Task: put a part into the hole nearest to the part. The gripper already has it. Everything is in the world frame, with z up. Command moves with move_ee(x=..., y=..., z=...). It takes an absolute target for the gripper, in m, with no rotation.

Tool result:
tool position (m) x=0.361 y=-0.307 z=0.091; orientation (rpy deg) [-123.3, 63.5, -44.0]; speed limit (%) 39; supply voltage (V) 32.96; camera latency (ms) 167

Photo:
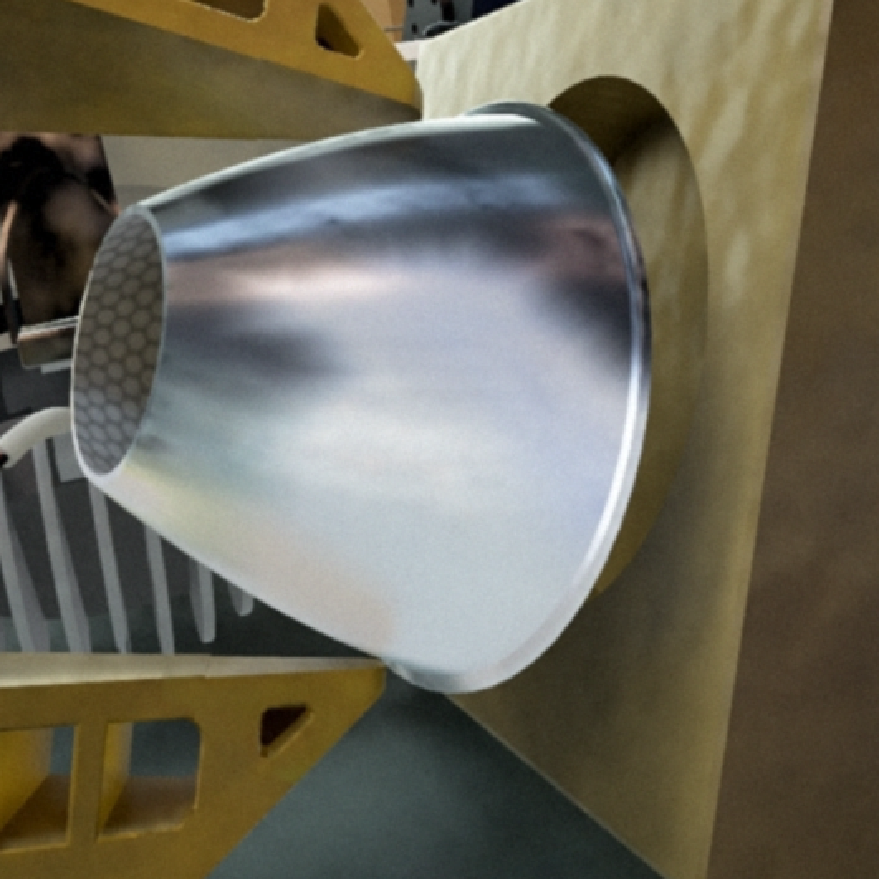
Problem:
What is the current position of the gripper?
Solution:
x=0.361 y=-0.307 z=0.091

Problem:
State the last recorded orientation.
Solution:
[-123.3, 63.5, -44.0]
